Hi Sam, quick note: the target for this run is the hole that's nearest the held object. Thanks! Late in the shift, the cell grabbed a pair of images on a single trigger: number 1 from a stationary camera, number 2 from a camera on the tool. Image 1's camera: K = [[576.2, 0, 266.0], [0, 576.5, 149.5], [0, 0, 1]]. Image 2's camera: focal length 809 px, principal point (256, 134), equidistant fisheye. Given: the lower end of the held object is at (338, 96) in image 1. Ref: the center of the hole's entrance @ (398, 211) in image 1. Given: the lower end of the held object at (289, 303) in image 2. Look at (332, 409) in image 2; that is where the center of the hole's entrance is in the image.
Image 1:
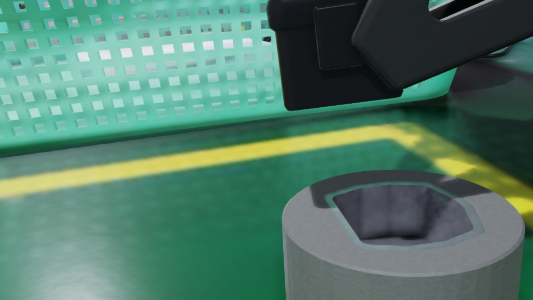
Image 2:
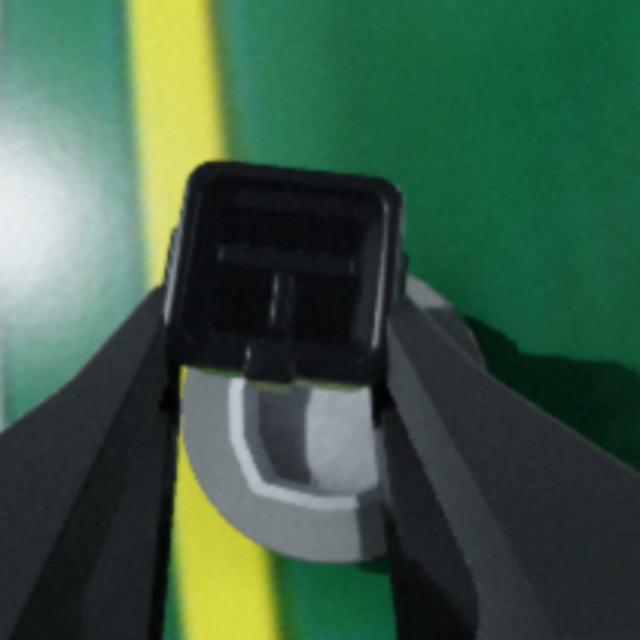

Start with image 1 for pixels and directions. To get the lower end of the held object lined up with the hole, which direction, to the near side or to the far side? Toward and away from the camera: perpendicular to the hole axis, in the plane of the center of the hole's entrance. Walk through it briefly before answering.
Leading end at (338, 96), hole at (398, 211)
Gap along the axis ≈ 33.4 mm
Pushed straight in, it lands at (340, 223)
Its miss has a component of 13.3 px to the near side
Scale that way ≈ 1.71 px/mm
Offset = 13.3 / 1.71 = 7.8 mm
Answer: far side
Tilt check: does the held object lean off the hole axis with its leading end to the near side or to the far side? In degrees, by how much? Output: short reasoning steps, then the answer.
If it were straight, the held object would be seen about 76° from end-on
It's seen about 82° from end-on
Its rear end leans 82 - 76 = 6° to the far side, so its leading end points to the near side
Answer: near side, 6 deg
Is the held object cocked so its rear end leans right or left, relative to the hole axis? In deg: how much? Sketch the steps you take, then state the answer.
Leading end at (338, 96)
20 mm back along its center line: (329, 10)
If it were straight, that would be at (336, 10)
The difference has a component of 8.1 px left
At about 4.42 px/mm, that's 8.1 / 4.42 = 1.8 mm
Its rear end leans asin(1.8 / 20) = 5° that way, so its leading end points right
Answer: left, 5 deg
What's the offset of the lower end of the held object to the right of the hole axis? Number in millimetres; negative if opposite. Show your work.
Leading end at (338, 96), hole at (398, 211)
Gap along the axis ≈ 33.4 mm
Pushed straight in, it lands at (340, 223)
Its miss has a component of 57.7 px left
Scale that way ≈ 3.9 px/mm
Offset = 57.7 / 3.9 = 14.8 mm
Answer: -14.8
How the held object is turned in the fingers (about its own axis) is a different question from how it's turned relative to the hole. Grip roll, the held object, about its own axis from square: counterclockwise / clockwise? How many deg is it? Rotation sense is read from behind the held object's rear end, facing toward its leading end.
clockwise, 9 deg
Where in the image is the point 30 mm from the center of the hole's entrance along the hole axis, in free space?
(400, 101)
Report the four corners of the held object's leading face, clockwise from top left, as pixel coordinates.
(282, 96), (382, 84), (406, 96), (285, 112)
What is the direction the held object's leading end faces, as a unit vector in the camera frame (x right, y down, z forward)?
[0.13, 0.97, 0.21]
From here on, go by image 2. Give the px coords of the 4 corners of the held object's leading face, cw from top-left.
(215, 215), (383, 234), (366, 394), (190, 372)
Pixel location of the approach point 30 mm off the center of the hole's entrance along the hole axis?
(312, 407)
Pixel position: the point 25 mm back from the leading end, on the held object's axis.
(284, 264)
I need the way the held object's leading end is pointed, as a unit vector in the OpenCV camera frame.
[0.06, 0.40, 0.91]
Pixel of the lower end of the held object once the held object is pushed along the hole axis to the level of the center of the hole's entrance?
(316, 327)
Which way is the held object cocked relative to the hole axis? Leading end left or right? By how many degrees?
left, 8 deg
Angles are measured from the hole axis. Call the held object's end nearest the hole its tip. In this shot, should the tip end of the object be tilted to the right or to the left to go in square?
It should be tilted to the right.
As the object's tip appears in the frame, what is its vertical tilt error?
Tip tilted down
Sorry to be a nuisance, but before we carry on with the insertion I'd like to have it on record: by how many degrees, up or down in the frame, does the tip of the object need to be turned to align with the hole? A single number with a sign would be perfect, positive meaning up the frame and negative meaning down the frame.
+3°
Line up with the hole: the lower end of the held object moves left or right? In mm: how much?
right, 3.0 mm
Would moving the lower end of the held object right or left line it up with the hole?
right
